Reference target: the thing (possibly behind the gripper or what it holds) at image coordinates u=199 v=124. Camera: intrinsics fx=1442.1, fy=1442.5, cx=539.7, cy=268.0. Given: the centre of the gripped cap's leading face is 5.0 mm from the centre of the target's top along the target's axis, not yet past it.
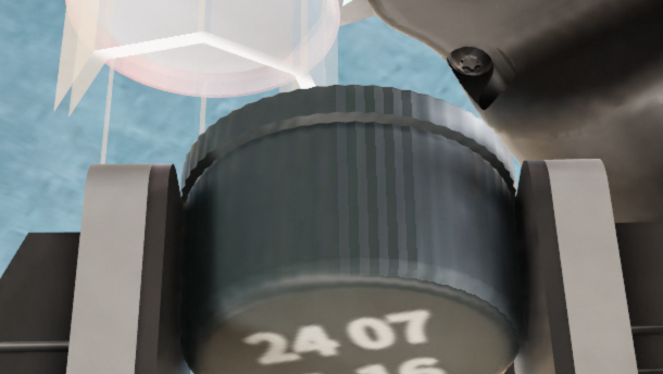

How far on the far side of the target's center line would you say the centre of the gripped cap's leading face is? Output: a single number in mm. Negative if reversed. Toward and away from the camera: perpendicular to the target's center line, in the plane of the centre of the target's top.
1.6
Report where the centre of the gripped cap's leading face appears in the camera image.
(350, 181)
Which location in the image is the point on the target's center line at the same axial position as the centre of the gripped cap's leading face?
(197, 167)
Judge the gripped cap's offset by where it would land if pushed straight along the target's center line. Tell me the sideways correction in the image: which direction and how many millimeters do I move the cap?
Left, 14.1 mm
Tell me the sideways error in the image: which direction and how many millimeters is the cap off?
Right, 14.1 mm
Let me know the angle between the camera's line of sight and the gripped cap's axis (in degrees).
57
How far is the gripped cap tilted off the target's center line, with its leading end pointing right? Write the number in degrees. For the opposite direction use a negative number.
-1
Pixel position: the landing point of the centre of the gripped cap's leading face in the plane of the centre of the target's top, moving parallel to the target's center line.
(349, 139)
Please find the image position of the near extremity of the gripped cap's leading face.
(360, 82)
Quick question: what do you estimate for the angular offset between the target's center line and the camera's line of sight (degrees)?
52
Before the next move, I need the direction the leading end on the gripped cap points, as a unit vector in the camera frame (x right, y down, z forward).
[-0.09, -0.87, 0.48]
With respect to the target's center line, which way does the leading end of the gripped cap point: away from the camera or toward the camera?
toward
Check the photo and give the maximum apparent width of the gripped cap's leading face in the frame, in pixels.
332
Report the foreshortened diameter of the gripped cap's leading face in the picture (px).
180
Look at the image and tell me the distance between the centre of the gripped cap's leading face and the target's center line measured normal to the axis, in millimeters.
14.1
